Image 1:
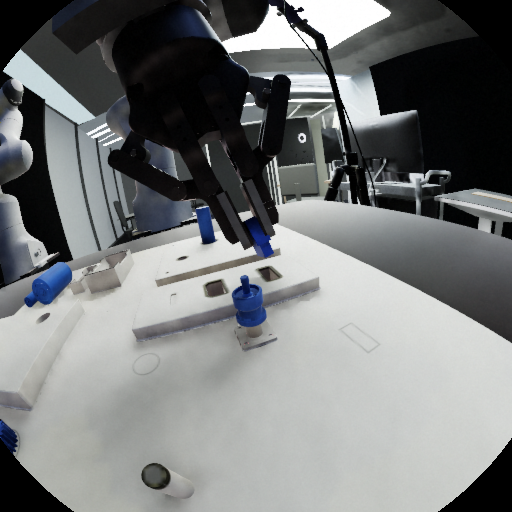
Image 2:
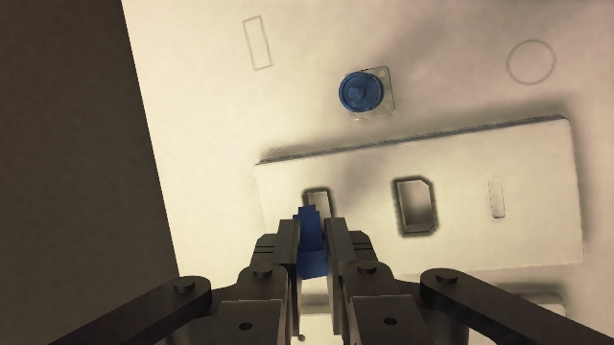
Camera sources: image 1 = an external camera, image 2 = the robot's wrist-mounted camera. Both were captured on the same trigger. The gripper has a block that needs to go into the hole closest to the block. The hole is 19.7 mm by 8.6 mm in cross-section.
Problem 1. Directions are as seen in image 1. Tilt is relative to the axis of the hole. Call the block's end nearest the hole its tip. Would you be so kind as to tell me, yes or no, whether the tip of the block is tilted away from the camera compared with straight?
No
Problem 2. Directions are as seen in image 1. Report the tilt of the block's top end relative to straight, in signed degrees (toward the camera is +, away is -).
-9.4°
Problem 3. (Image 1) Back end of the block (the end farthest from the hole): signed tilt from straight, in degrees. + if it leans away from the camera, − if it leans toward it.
9.4°
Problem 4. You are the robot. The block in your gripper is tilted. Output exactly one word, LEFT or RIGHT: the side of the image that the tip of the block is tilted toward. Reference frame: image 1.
RIGHT
